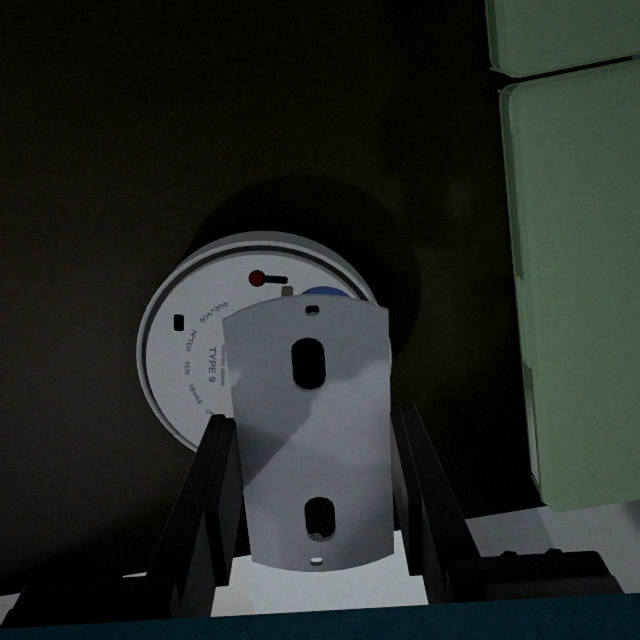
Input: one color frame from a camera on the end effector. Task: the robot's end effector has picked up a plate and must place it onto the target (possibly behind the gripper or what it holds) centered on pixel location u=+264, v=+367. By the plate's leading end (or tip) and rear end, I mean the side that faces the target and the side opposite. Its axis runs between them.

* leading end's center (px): [314, 436]
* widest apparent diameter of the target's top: 237 px
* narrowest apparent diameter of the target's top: 210 px
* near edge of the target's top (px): [271, 253]
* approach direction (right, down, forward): [-0.01, -0.37, 0.93]
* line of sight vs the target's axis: 26°
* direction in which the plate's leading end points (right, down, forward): [-0.01, -0.38, 0.93]
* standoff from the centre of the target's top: 75 mm
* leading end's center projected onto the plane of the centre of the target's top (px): [313, 332]

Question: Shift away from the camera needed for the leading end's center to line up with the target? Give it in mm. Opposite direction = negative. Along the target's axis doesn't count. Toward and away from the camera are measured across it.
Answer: 17

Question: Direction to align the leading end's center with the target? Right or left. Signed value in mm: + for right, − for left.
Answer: -18

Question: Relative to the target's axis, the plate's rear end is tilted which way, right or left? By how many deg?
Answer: 0°
